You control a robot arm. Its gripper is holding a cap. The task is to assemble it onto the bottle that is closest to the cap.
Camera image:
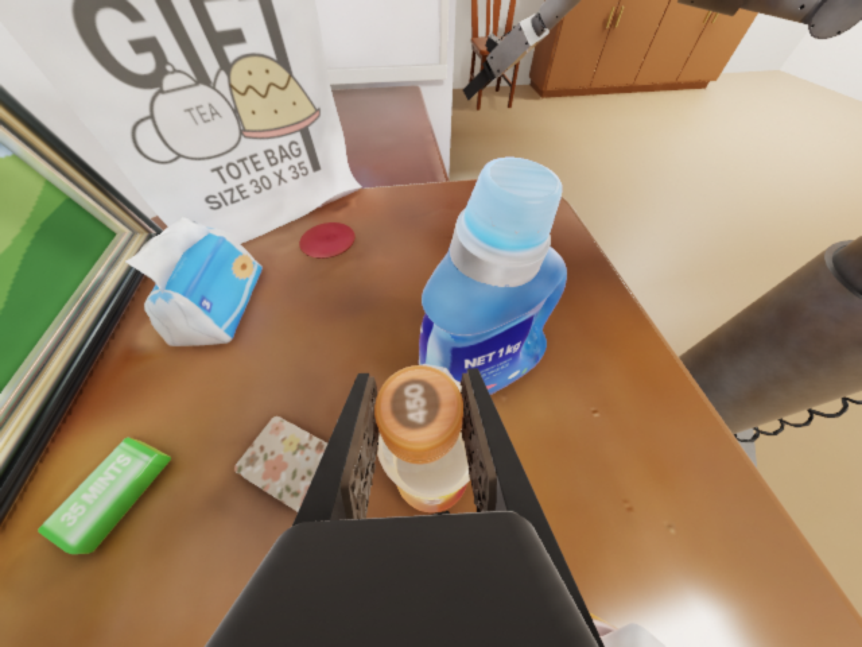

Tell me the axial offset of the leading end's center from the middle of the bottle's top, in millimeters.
4 mm

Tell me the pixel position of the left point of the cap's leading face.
(380, 424)

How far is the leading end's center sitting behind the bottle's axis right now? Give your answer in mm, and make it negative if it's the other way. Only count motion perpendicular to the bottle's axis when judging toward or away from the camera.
-14

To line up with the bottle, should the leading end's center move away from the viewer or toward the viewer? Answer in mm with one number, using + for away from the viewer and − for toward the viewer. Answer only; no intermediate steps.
14

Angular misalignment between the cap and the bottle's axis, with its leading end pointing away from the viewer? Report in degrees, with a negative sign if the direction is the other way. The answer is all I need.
-0.9

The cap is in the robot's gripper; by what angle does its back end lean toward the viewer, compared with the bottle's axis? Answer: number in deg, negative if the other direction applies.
-0.9

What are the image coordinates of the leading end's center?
(420, 420)

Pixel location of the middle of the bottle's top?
(429, 390)

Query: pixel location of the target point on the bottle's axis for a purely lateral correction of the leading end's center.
(429, 386)

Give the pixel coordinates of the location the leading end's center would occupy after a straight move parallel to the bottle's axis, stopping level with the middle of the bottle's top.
(421, 424)

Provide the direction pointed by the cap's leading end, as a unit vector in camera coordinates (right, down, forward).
[0.01, 0.59, 0.80]

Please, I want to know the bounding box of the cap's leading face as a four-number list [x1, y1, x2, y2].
[380, 383, 461, 464]

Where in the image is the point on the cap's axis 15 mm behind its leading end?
(419, 406)
